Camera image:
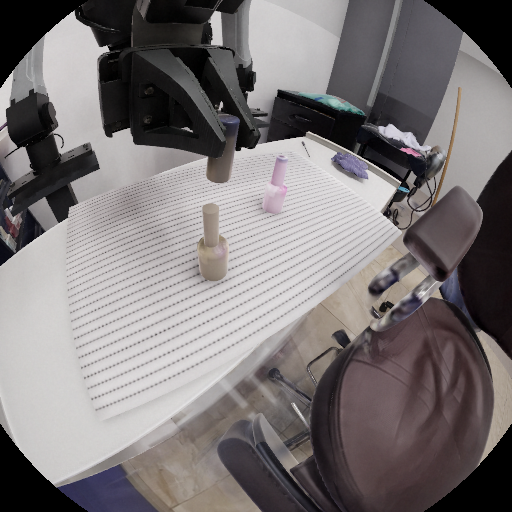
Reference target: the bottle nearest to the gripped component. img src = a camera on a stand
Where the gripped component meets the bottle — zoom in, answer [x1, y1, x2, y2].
[150, 90, 300, 240]
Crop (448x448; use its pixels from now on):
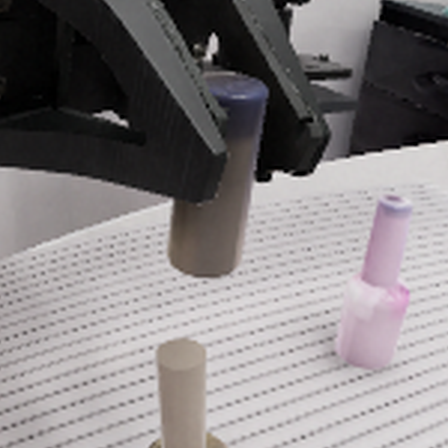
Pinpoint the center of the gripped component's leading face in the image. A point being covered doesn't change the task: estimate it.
(204, 258)
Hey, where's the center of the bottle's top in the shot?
(181, 353)
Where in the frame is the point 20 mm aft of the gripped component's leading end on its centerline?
(215, 173)
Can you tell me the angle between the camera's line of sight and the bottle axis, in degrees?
52
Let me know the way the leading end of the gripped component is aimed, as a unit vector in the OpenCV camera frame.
[-0.21, 0.55, 0.81]
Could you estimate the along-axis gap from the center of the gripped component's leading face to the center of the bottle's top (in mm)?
26
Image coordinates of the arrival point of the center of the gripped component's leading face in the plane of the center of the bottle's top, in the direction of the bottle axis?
(201, 356)
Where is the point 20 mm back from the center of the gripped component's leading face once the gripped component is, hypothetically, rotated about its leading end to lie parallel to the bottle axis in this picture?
(208, 168)
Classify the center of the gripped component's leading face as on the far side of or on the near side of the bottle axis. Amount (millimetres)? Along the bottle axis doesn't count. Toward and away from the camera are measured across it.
1 mm to the near side
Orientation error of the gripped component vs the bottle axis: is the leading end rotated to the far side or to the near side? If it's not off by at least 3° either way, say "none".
far side
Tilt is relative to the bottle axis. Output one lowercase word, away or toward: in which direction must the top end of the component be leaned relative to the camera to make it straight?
away
